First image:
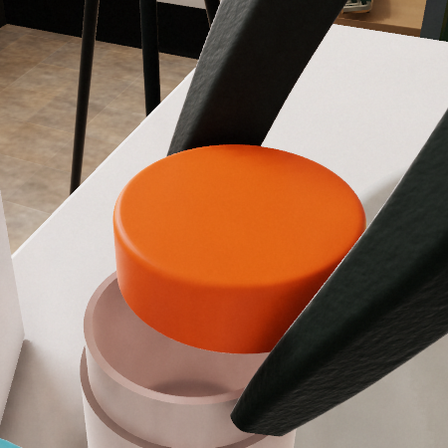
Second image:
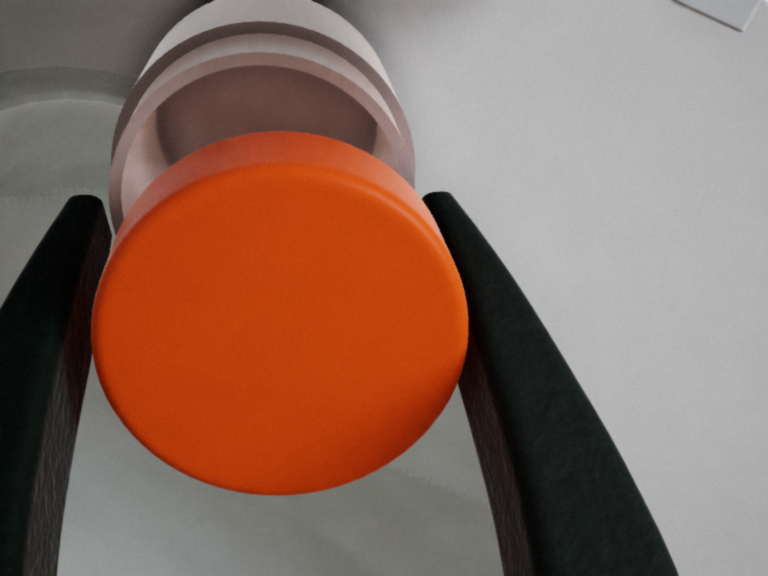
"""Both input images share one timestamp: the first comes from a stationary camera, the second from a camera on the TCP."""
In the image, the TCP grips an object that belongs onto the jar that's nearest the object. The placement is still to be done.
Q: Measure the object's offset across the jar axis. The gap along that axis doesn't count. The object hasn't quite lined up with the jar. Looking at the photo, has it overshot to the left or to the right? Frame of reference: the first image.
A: It has overshot to the right.

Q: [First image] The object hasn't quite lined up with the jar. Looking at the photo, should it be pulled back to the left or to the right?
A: It should be pulled back to the left.

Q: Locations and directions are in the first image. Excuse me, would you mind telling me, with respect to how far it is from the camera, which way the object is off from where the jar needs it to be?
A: Too far from the camera

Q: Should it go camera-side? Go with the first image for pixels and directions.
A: Yes.
